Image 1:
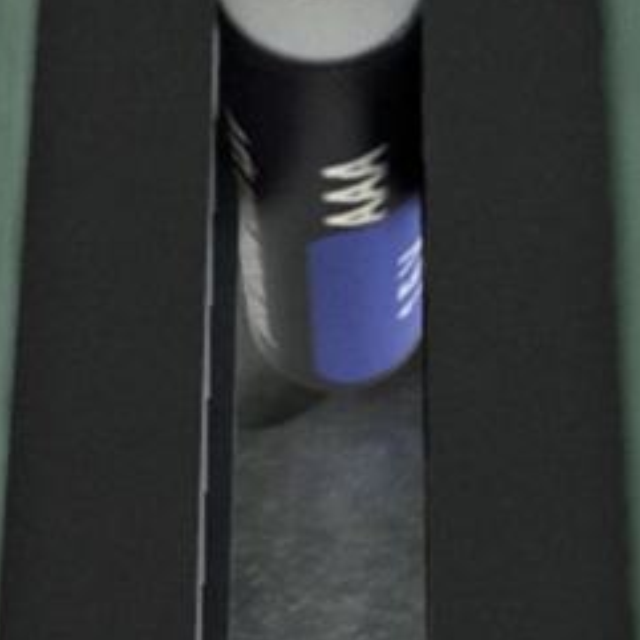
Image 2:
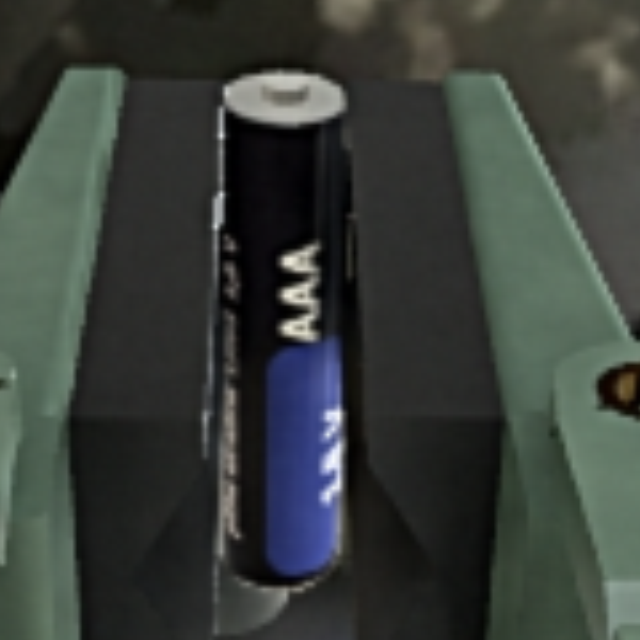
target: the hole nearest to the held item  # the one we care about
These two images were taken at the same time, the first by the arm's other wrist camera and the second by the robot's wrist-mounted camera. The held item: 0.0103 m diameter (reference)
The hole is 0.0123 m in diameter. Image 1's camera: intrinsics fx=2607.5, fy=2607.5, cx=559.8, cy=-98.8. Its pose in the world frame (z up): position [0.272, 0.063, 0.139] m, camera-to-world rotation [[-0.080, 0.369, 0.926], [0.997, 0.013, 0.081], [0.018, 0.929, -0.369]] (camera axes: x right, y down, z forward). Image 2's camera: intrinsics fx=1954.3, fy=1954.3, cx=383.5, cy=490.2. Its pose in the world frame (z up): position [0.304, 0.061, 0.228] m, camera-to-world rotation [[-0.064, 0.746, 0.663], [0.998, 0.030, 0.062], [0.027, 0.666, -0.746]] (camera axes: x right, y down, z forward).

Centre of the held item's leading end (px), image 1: x=338, y=312
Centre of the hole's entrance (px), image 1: x=248, y=325
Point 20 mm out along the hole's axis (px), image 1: x=236, y=241
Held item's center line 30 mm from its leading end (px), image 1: x=327, y=91
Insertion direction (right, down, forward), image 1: [-0.08, 0.37, 0.93]
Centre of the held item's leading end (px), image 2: x=279, y=561
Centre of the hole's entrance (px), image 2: x=218, y=585
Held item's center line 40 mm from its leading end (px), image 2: x=284, y=136
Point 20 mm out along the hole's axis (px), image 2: x=220, y=410
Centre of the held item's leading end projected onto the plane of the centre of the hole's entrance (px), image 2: x=278, y=586
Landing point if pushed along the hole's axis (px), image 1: x=338, y=324

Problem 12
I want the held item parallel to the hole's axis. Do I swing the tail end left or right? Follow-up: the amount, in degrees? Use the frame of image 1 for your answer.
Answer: Right, 1°

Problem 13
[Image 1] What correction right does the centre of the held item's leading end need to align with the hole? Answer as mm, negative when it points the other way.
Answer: -5

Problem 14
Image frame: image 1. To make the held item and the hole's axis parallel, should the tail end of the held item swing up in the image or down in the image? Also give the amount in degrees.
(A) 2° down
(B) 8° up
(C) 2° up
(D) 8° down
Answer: D

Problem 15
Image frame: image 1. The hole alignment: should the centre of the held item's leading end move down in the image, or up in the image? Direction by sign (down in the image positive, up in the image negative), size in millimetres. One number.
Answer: 0

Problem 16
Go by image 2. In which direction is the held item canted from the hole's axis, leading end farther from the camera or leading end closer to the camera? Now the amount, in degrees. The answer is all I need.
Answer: Closer, 8°

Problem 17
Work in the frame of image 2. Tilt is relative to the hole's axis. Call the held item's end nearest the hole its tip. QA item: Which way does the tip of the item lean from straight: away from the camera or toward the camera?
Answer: The tip leans 8° toward the camera.
